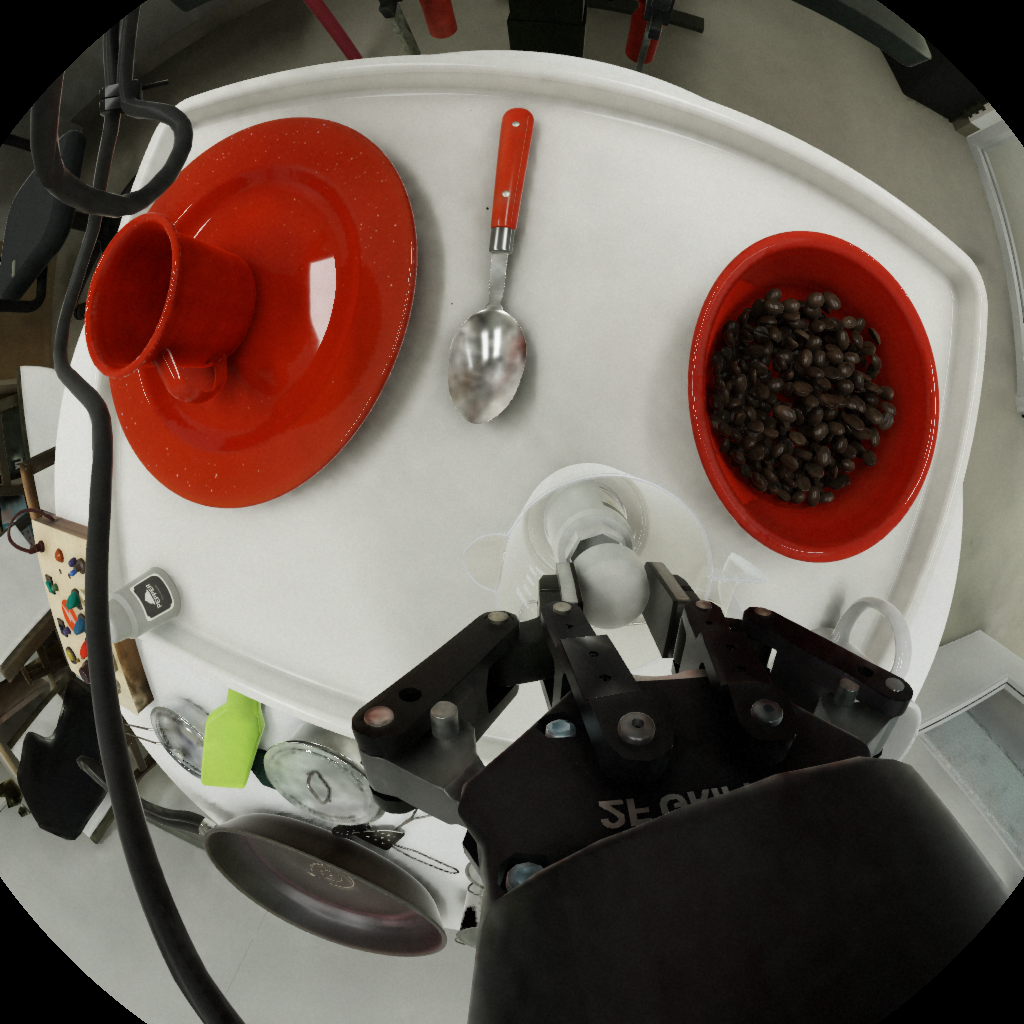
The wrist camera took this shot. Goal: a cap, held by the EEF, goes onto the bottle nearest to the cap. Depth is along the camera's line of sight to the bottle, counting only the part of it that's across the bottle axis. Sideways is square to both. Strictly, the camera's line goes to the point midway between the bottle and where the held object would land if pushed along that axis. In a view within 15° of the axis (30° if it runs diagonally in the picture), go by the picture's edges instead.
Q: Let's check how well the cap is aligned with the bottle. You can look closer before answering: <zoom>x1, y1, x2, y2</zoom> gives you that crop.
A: <zoom>540, 500, 680, 640</zoom>
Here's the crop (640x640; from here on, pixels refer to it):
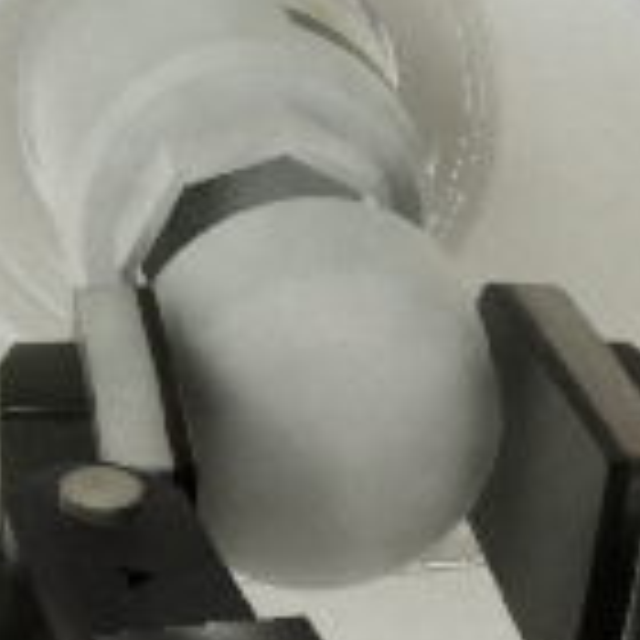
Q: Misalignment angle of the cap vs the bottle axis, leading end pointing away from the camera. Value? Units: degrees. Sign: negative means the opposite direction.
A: -2
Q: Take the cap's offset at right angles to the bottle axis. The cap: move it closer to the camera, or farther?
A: Closer
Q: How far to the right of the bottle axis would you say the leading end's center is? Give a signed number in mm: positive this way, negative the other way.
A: 1
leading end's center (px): x=304, y=372
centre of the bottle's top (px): x=268, y=283
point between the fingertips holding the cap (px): x=302, y=391
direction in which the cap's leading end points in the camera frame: [0.04, -0.26, 0.96]
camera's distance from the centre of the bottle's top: 17.4 cm
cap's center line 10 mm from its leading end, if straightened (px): x=319, y=420
